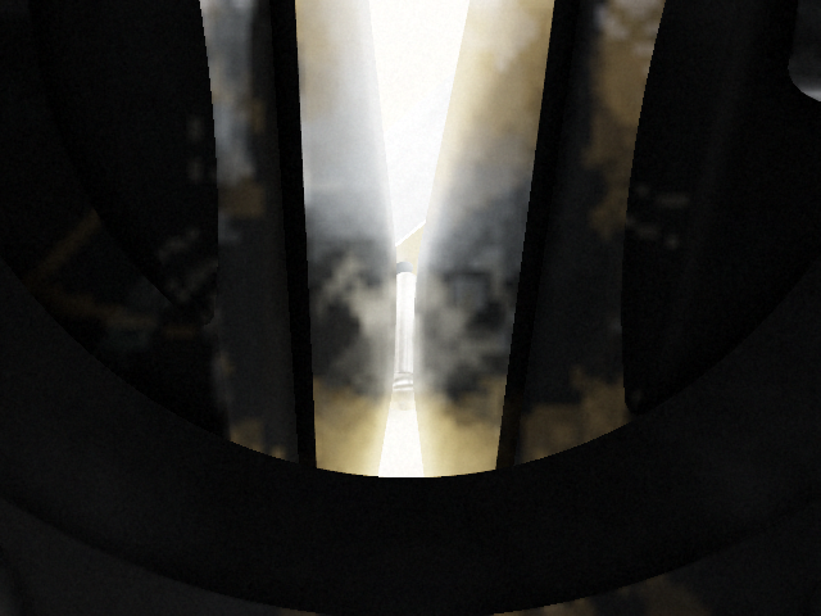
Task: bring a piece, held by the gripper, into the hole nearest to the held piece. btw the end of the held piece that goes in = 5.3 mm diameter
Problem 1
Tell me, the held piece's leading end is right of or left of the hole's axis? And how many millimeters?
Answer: right, 0.8 mm
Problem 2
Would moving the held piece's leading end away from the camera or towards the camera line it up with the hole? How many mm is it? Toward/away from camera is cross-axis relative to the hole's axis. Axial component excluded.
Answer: towards, 0.4 mm
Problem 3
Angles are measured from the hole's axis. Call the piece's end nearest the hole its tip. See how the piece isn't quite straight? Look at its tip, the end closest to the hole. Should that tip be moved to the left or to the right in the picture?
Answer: Left
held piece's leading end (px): (406, 278)
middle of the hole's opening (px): (398, 272)
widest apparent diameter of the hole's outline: 32 px
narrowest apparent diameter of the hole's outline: 18 px
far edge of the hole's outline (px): (403, 280)
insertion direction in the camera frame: [-0.43, -0.74, 0.52]
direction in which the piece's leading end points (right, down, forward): [0.02, -0.82, 0.57]
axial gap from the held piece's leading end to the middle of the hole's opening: 2.0 mm
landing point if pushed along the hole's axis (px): (402, 271)
